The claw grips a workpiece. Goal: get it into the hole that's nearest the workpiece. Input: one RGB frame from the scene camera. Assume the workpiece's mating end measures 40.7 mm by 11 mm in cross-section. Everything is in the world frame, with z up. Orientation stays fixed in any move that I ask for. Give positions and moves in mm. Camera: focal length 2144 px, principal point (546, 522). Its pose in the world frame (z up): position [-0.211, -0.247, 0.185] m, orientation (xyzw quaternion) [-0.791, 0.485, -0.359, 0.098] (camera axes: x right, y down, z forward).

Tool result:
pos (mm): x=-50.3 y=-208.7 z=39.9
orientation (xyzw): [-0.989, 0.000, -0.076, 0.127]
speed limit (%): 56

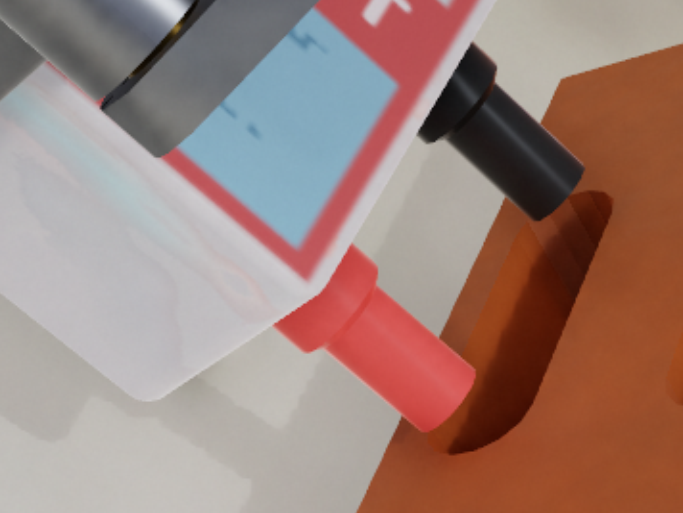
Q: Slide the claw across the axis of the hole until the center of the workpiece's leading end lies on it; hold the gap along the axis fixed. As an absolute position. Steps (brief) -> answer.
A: Now at x=-50.3 y=-208.7 z=39.9
Move by x=0.4 y=-0.2 z=0.3
x: -50.3 + 0.4 = -49.9
y: -208.7 - 0.2 = -208.9
z: 39.9 + 0.3 = 40.2
Answer: x=-49.9 y=-208.9 z=40.2
